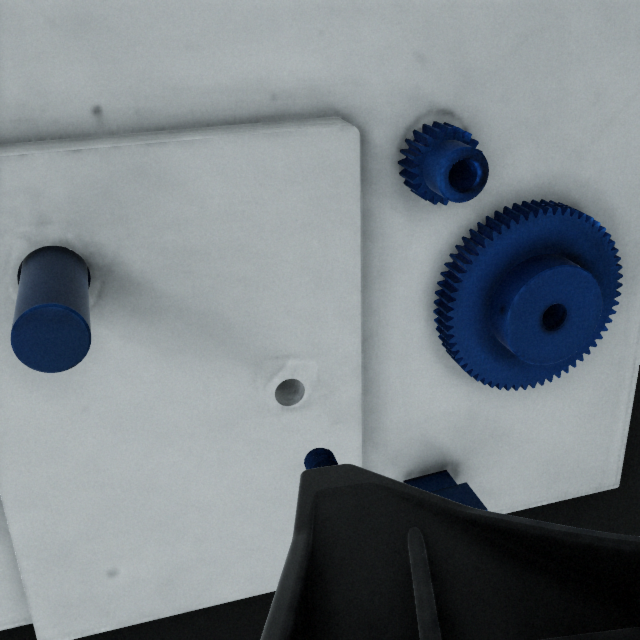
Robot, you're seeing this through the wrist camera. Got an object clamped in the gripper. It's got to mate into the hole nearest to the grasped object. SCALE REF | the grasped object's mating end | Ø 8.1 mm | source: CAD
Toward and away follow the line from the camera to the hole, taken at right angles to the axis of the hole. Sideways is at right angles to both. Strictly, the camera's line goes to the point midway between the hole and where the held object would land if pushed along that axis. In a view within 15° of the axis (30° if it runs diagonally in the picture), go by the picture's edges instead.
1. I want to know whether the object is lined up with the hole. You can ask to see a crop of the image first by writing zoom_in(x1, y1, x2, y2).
zoom_in(210, 360, 350, 500)
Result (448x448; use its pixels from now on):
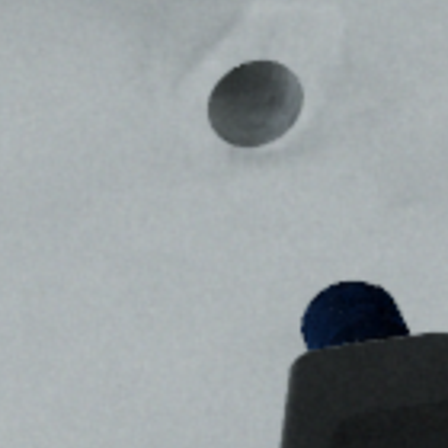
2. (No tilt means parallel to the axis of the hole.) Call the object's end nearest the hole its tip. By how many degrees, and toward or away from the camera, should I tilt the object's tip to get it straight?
8.6 degrees, toward the camera.
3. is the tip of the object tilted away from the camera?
yes
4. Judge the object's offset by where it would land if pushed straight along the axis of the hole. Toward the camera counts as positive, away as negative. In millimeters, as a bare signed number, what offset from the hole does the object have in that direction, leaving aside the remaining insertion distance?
-2.7
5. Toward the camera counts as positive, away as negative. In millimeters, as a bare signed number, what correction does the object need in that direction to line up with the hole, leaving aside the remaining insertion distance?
2.7
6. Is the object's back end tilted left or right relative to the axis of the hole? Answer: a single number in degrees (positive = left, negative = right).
2.0
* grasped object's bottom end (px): (350, 322)
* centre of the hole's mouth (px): (256, 104)
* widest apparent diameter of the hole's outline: 97 px
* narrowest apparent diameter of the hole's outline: 81 px
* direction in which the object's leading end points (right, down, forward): [-0.20, -0.29, 0.94]
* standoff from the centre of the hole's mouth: 31.2 mm
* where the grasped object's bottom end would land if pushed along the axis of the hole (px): (254, 133)
